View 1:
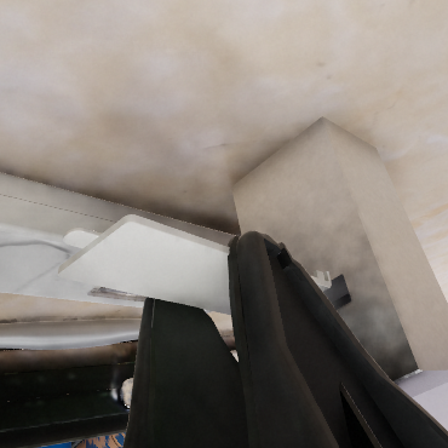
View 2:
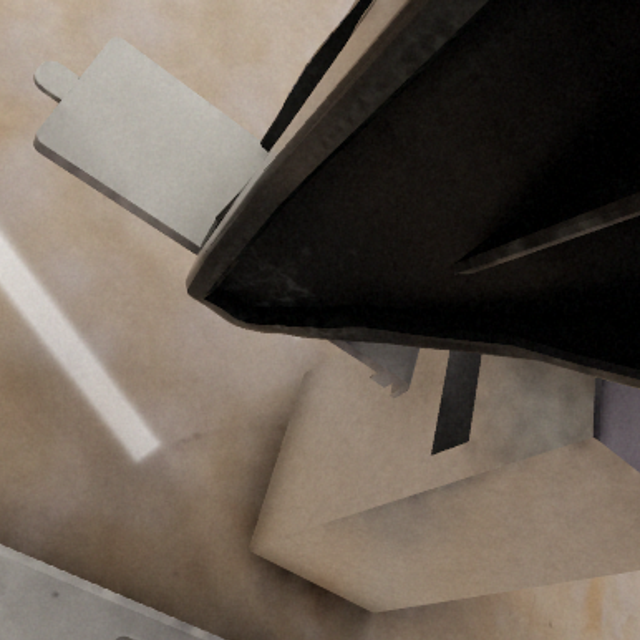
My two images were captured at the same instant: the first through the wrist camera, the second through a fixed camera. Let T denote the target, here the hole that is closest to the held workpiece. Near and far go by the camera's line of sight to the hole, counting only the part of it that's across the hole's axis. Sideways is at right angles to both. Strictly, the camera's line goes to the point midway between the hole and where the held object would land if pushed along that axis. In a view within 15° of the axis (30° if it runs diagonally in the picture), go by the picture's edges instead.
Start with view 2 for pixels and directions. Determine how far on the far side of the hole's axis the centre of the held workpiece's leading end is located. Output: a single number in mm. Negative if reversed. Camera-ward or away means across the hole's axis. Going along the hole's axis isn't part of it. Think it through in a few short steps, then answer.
View 2: leading end at [420, 334], hole at [460, 379]
View 1: leading end at [297, 298], hole at [311, 307]
Let g be the gap along the axis, d the offset away from view 2's camera, and s the offset downward in view 2
s ≈ -1.8 mm
In view 2 it looks 9.5 mm out along the axis: 0.85 g + 0.53 d = 9.5
In view 1 it looks -2.0 mm across the axis (down is positive): -0.96 d - 0.29 s = -2.0
Solving: g = 9.5 mm, d = 2.6 mm
So: 2.6
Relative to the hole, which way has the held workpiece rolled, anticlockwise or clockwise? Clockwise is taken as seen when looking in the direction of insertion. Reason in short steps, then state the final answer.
Across its leading end, its midline runs from [404, 394] to [434, 281]
Matched to the hole, that would run from [406, 393] to [433, 282]
So it's rolled about 2° clockwise
So: clockwise
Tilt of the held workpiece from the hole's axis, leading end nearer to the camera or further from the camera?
nearer
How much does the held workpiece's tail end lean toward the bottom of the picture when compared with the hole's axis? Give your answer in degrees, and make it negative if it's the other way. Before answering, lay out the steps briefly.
Leading end at [420, 334]
50 mm back along its center line: [145, 145]
If it were straight, that would be at [153, 132]
The difference has a component of 14.8 px toward the bottom of the picture
At about 7.47 px/mm, that's 14.8 / 7.47 = 2.0 mm
Its tail end leans asin(2.0 / 50) = 2° that way, so its leading end points toward the top of the picture
So: 2
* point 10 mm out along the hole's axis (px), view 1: [288, 304]
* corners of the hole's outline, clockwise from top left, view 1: [274, 313], [342, 273], [352, 301], [281, 340]
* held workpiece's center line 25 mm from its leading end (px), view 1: [230, 278]
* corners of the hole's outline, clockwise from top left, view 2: [454, 326], [488, 307], [468, 441], [430, 455]
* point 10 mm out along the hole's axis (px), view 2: [417, 346]
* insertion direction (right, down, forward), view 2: [0.75, 0.50, 0.43]
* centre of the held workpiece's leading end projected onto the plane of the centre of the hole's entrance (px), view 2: [460, 365]
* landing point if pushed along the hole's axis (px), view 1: [318, 301]
